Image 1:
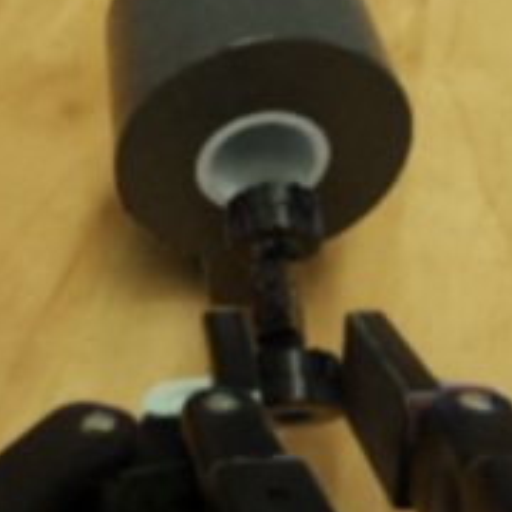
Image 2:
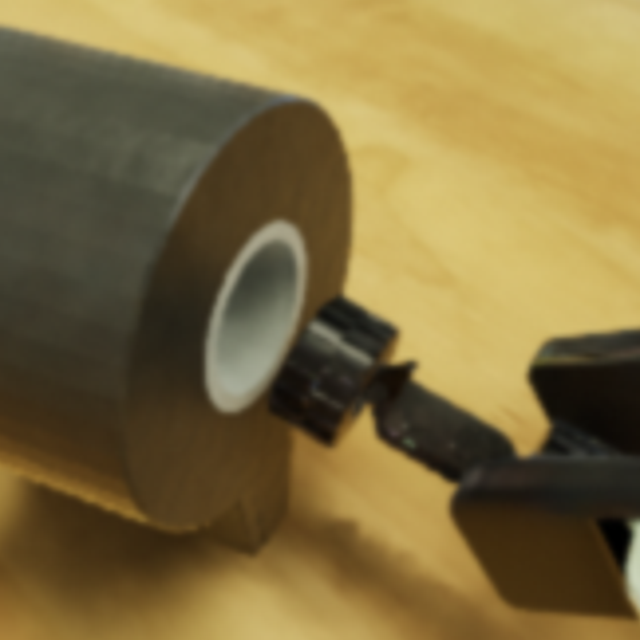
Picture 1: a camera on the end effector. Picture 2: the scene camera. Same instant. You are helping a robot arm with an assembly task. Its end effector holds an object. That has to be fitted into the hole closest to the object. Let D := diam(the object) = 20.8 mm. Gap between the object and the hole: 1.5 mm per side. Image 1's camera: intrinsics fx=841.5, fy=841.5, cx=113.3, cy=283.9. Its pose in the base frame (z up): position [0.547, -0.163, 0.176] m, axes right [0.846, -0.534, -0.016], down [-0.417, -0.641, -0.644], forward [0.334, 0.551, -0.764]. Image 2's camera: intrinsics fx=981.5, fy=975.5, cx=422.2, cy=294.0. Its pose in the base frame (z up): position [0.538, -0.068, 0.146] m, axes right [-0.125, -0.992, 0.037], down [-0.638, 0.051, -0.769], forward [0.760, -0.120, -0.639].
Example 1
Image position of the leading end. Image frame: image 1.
(271, 204)
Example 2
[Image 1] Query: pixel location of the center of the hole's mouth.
(262, 165)
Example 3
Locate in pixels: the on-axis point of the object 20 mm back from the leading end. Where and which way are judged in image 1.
(279, 285)
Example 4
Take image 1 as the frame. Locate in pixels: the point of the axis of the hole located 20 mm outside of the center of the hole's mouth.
(278, 230)
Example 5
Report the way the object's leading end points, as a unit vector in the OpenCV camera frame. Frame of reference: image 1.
[-0.01, -0.91, 0.42]
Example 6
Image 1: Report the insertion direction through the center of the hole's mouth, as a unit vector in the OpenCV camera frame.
[-0.05, -0.76, 0.64]
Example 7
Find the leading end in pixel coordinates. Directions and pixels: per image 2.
(303, 352)
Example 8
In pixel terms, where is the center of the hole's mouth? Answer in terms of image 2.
(259, 317)
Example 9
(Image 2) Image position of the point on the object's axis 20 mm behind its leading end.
(418, 418)
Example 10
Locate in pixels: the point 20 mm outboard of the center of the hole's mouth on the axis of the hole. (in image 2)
(384, 356)
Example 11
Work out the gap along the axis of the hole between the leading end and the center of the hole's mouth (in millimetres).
6.0 mm
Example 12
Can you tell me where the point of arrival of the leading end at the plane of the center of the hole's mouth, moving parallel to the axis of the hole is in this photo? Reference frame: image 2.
(268, 341)
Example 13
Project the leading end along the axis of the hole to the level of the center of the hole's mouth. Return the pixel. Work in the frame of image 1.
(266, 185)
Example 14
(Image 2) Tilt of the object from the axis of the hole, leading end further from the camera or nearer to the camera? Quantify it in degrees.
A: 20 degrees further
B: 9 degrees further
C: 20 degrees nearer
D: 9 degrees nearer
D
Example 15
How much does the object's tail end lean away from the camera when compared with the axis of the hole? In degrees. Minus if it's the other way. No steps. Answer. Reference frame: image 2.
9
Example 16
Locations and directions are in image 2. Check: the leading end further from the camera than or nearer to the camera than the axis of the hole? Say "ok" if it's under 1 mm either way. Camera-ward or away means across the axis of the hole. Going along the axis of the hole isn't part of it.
Further
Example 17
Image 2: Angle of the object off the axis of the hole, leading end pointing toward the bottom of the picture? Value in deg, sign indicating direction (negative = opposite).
-12
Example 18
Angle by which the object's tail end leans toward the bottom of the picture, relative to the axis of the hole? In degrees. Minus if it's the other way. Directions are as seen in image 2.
12
